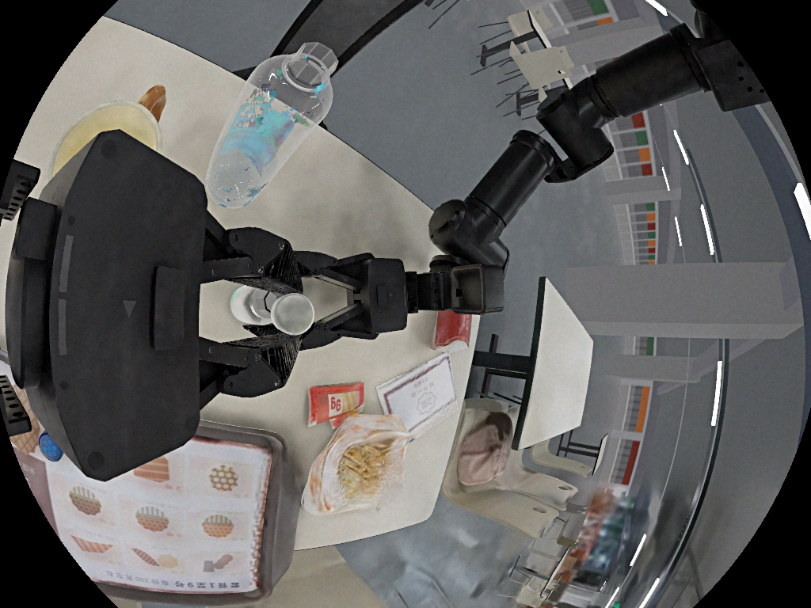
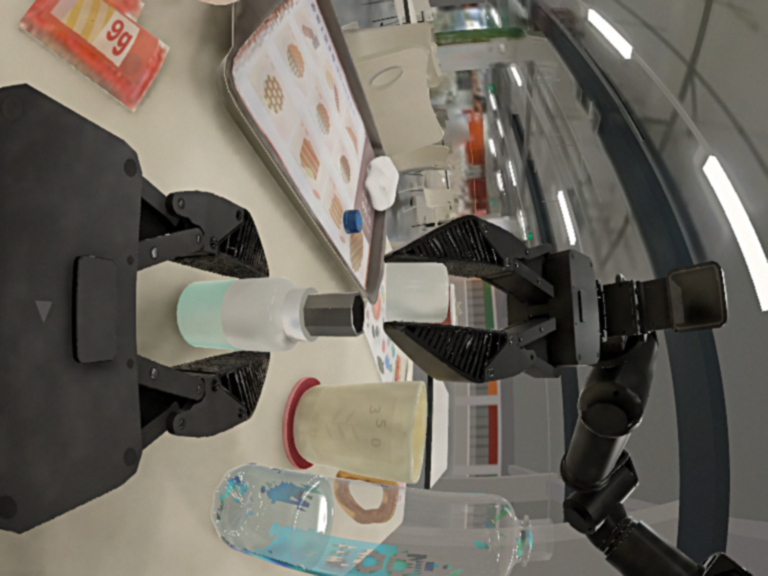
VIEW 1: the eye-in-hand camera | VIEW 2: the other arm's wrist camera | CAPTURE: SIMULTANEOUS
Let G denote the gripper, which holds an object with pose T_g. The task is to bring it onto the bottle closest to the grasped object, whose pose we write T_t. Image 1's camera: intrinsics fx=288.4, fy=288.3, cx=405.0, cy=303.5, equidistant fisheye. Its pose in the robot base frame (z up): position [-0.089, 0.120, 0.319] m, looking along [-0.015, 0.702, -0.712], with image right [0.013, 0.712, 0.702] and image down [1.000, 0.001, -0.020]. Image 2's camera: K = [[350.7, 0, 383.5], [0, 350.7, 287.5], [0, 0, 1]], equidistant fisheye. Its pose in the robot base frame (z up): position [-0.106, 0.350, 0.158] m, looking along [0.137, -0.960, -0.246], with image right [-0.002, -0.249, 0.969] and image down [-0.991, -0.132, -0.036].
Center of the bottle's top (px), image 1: [276, 301]
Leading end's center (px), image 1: [288, 313]
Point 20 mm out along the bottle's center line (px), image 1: [285, 300]
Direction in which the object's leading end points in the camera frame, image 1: [-0.53, 0.03, 0.85]
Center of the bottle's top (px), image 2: [358, 314]
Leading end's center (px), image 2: [386, 292]
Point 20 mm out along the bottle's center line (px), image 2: [400, 313]
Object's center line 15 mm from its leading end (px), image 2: [419, 292]
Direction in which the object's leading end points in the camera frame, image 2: [-1.00, 0.00, 0.03]
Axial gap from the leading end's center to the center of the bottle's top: 15 mm
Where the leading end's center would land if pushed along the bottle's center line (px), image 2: [355, 293]
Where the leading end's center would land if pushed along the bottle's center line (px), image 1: [281, 313]
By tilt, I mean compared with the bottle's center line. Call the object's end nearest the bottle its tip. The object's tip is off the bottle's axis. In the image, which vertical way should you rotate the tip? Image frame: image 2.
Down
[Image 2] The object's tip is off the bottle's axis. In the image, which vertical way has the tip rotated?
Up
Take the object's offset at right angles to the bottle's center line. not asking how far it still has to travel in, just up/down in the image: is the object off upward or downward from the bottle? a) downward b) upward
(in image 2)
b
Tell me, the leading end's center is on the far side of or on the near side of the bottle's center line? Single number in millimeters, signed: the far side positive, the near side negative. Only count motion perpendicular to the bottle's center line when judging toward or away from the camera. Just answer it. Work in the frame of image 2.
-3
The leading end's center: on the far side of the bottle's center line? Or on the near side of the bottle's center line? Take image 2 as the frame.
Near side
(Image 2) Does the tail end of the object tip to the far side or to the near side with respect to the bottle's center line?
Far side
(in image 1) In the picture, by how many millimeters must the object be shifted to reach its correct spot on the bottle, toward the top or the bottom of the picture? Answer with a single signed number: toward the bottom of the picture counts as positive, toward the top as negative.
-9 mm
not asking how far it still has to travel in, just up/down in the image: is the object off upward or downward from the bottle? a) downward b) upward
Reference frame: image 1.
a
